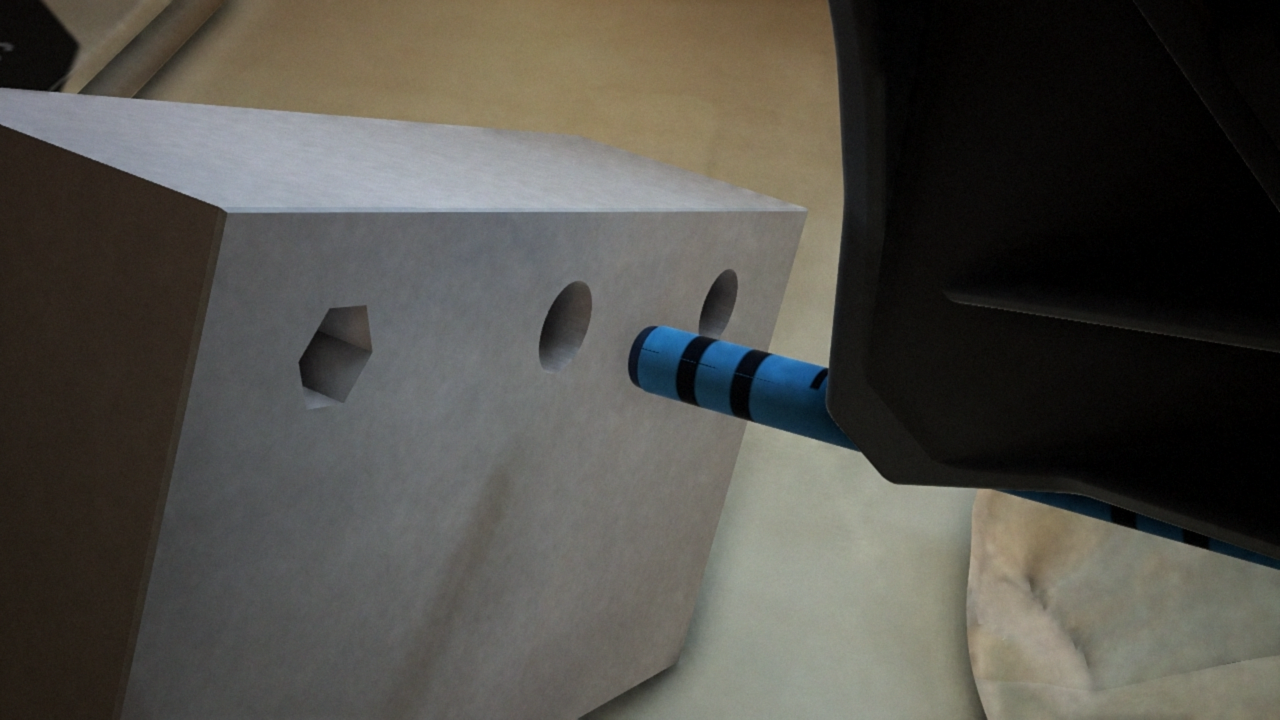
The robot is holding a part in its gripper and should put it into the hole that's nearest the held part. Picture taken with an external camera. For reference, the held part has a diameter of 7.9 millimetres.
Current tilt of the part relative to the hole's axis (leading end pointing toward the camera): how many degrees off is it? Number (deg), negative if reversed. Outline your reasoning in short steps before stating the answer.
If it were straight, the part would be seen about 67° from end-on
It's seen about 59° from end-on
Its tail end leans 67 - 59 = 8° toward the camera, so its leading end points away from the camera
Final answer: -8

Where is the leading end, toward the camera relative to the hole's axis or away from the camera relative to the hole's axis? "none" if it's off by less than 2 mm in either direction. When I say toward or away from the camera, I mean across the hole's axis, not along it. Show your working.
Leading end at (643, 355), hole at (565, 327)
Gap along the axis ≈ 10.8 mm
Pushed straight in, it lands at (565, 326)
Its miss has a component of 1.0 px toward the camera
Scale that way ≈ 3.75 px/mm
Offset = 1.0 / 3.75 = 0.3 mm
Final answer: none

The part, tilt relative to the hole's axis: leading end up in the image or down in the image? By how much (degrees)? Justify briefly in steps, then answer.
Leading end at (643, 355)
20 mm back along its center line: (795, 396)
If it were straight, that would be at (798, 413)
The difference has a component of 15.0 px up in the image
At about 9.07 px/mm, that's 15.0 / 9.07 = 1.7 mm
Its tail end leans asin(1.7 / 20) = 5° that way, so its leading end points down in the image
Final answer: Down, 5 degrees

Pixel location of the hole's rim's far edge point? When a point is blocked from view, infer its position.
(585, 334)

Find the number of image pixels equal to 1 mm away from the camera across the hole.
3.7

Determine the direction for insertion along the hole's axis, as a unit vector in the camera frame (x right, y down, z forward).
[-0.86, -0.32, 0.40]

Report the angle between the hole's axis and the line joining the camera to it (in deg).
64 degrees
